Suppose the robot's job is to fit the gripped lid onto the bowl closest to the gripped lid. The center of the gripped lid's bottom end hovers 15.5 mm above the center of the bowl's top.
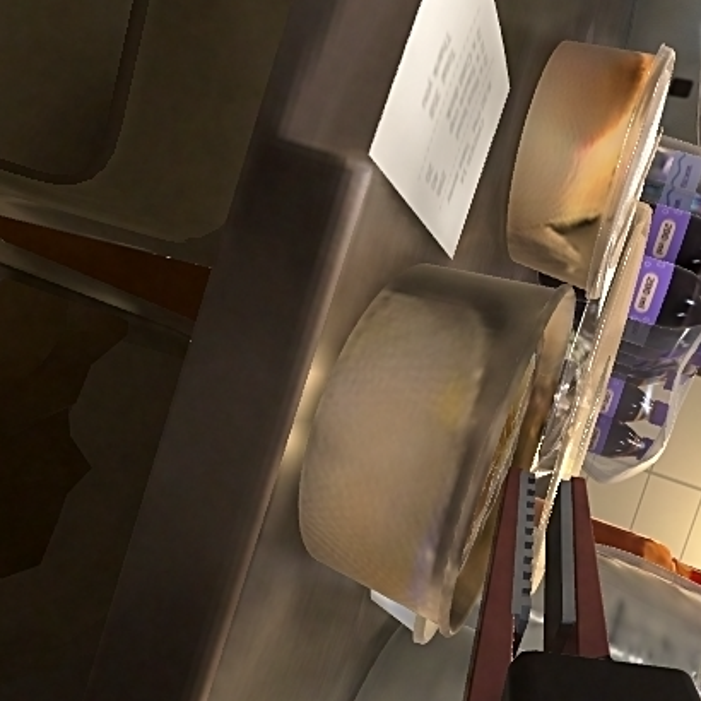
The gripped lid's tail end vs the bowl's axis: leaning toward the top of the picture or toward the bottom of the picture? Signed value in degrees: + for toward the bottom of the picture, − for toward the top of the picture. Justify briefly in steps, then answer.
Leading end at (578, 399)
10 mm back along its center line: (603, 407)
If it were straight, that would be at (603, 408)
The difference has a component of 0.6 px toward the top of the picture
At about 2.62 px/mm, that's 0.6 / 2.62 = 0.2 mm
Its tail end leans asin(0.2 / 10) = 1° that way, so its leading end points toward the bottom of the picture
Answer: -1
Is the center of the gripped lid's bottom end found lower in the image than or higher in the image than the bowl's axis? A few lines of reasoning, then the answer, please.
Leading end at (578, 399), bowl at (519, 458)
Gap along the axis ≈ 15.5 mm
Pushed straight on, it lands at (540, 387)
Its miss has a component of 74.4 px toward the top of the picture
Scale that way ≈ 2.51 px/mm
Offset = 74.4 / 2.51 = 29.6 mm
Answer: Higher
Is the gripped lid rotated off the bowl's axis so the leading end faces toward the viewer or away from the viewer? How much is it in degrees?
Away, 2°
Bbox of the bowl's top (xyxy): [446, 285, 576, 637]
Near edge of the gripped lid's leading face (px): (563, 373)
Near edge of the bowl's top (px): (488, 466)
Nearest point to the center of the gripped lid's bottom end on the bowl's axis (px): (555, 471)
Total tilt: 3°
